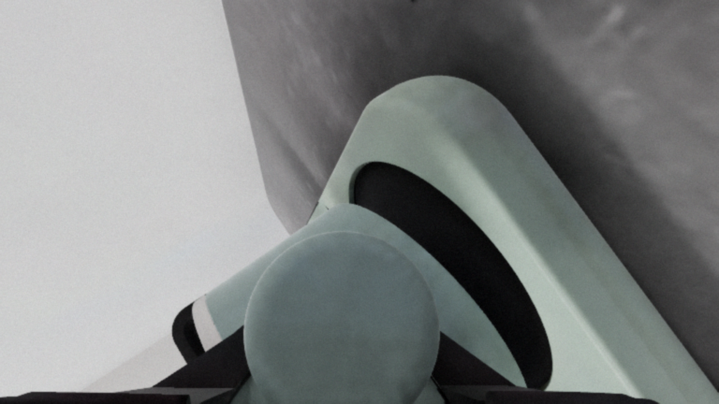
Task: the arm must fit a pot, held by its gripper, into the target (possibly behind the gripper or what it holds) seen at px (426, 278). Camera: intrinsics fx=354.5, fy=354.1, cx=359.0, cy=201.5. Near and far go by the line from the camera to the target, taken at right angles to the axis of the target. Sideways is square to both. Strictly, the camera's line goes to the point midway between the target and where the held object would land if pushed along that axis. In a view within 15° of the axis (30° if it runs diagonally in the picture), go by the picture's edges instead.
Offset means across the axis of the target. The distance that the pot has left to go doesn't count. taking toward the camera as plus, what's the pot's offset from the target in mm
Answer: -9 mm
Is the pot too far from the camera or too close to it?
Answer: Too far from the camera, by 9 mm.
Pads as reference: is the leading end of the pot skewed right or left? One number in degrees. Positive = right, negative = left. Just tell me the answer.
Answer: 49
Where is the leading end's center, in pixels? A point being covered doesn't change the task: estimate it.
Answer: (410, 307)
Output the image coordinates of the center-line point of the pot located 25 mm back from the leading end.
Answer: (380, 335)
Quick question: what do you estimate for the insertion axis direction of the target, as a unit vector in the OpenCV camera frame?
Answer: [0.79, -0.50, 0.35]
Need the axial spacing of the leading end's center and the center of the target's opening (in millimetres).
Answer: 16
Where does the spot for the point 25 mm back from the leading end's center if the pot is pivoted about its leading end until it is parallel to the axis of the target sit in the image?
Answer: (378, 333)
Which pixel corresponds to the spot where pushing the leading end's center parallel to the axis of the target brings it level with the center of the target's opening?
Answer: (429, 291)
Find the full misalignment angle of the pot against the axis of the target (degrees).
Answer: 4
